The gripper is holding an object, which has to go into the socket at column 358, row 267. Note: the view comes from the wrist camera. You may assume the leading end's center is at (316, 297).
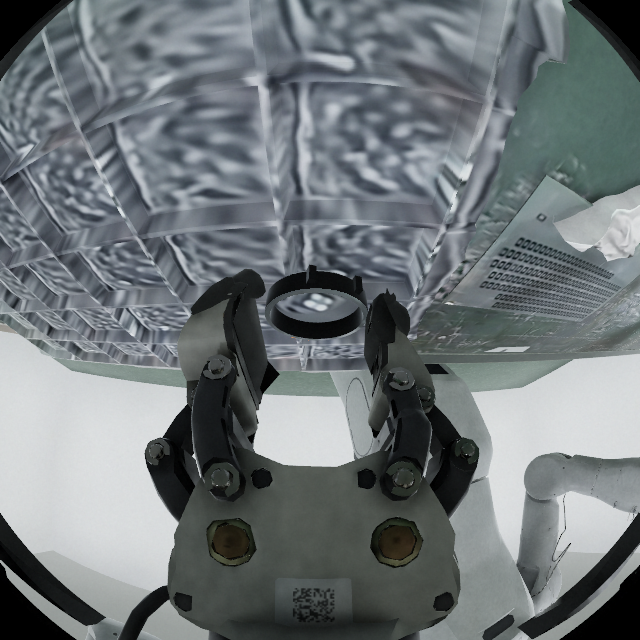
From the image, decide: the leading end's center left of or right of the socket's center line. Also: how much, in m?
0.0208 m left
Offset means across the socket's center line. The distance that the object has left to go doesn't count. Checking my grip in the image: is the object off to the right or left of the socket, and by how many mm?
Left, 20.8 mm
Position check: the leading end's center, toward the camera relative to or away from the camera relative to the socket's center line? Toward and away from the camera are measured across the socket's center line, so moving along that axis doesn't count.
Away
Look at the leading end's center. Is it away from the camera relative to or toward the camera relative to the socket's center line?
Away
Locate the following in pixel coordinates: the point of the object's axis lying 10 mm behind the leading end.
(316, 315)
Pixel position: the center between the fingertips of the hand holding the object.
(316, 304)
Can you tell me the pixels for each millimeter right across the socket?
2.1
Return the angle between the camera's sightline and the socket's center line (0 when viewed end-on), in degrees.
50
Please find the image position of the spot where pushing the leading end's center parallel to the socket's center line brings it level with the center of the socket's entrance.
(316, 276)
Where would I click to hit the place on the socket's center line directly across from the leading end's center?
(361, 288)
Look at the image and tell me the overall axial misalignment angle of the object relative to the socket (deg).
1
